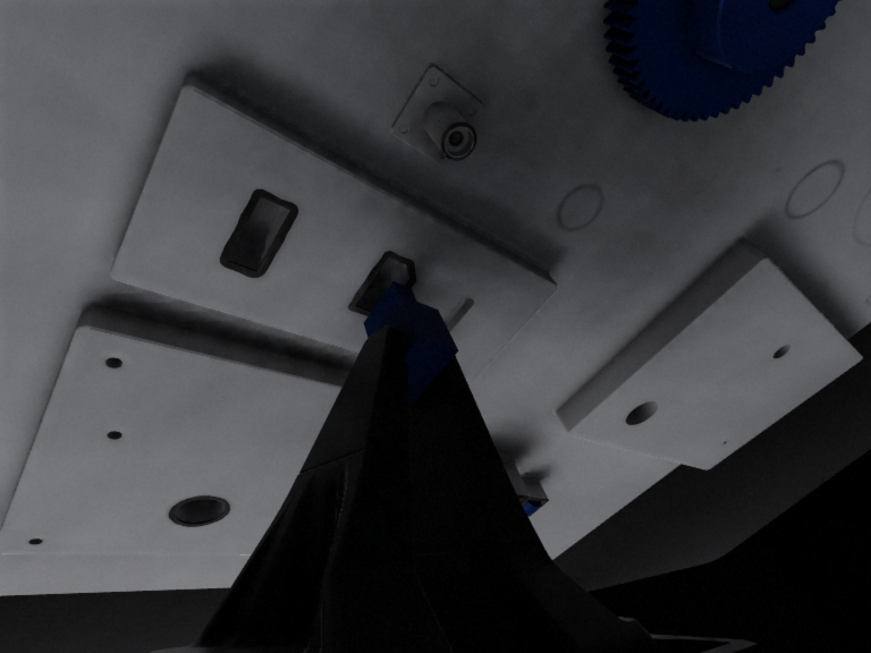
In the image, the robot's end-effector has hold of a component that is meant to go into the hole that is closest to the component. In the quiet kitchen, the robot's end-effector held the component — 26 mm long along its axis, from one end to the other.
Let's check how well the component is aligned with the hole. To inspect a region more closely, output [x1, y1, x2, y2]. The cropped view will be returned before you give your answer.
[320, 230, 510, 420]
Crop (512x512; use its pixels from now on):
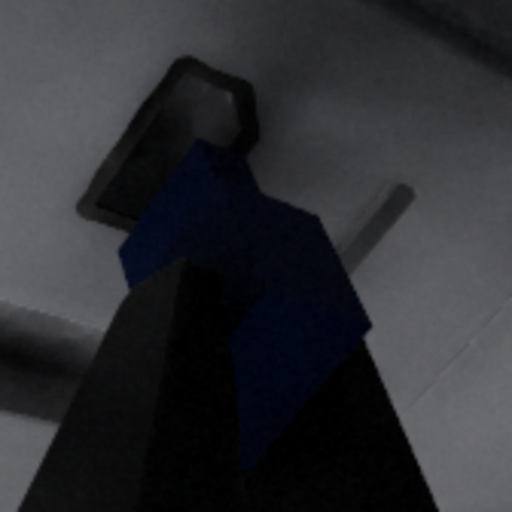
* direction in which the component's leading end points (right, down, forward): [-0.31, -0.65, 0.70]
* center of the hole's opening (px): [177, 157]
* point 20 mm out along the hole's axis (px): [223, 281]
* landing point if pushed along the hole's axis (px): [180, 186]

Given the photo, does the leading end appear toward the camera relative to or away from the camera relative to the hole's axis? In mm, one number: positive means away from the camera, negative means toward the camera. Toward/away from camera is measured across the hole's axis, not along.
3.9

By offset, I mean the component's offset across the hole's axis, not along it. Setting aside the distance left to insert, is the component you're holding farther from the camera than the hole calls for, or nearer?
Farther

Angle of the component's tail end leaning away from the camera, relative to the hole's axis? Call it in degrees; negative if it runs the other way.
1
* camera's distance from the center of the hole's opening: 13.6 cm
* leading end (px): [188, 207]

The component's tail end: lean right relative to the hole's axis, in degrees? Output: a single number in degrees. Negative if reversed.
1
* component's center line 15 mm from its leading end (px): [225, 302]
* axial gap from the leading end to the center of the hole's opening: 3.8 mm
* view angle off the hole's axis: 39°
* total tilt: 1°
